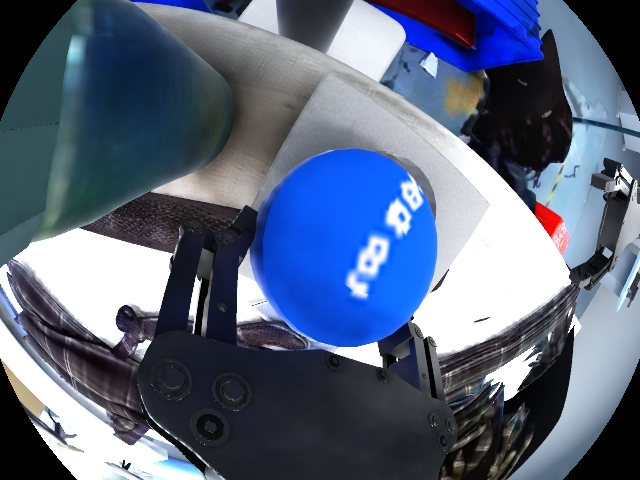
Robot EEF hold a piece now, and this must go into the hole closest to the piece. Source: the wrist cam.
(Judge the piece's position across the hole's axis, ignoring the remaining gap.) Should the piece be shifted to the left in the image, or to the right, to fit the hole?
It should be shifted to the right.

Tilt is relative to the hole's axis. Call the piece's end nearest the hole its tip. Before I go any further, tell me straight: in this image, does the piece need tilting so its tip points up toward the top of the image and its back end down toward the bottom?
Yes

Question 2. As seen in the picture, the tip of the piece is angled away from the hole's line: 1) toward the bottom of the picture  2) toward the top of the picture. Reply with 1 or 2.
1

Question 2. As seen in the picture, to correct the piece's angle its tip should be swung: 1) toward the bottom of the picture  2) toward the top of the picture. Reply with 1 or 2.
2

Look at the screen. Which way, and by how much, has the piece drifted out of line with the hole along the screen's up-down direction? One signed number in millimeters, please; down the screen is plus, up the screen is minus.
+3 mm

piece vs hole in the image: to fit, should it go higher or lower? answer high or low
high

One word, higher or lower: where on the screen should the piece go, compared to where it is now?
higher

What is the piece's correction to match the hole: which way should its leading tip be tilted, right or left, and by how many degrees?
Right, 14.0 degrees
